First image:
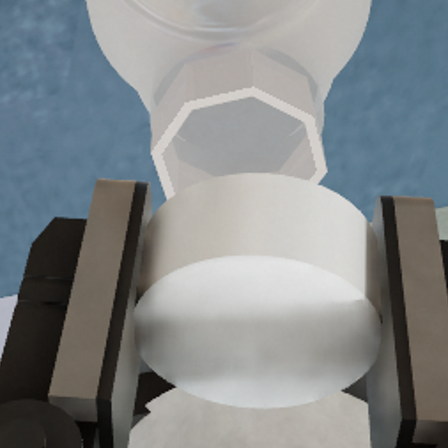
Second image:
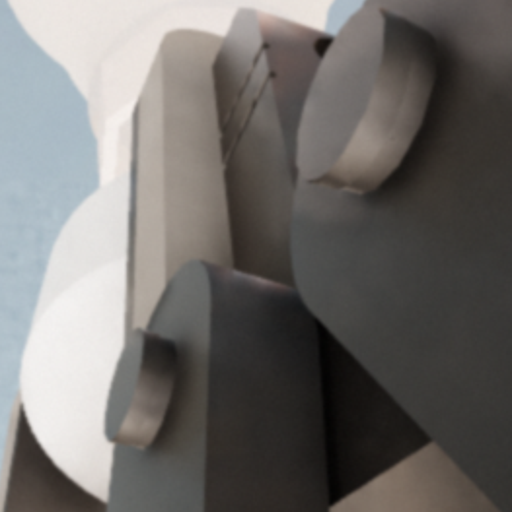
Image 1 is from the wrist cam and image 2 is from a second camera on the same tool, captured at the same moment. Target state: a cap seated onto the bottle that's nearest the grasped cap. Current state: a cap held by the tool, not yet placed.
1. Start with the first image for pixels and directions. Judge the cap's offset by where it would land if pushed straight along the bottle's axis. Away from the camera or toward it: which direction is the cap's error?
Away from the camera.
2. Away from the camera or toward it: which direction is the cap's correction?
Toward the camera.
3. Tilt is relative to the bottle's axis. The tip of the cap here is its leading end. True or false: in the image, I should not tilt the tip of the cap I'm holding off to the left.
False
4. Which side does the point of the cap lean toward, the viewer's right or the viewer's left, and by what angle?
The viewer's right, 5.4°
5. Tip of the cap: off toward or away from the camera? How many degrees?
Toward, 9.9°
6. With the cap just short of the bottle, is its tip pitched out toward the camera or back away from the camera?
Out toward the camera
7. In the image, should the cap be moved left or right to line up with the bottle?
Left
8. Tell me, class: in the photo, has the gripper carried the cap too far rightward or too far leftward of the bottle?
It has carried it too far rightward.
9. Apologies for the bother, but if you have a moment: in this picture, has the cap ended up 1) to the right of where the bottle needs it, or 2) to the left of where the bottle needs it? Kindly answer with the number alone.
1
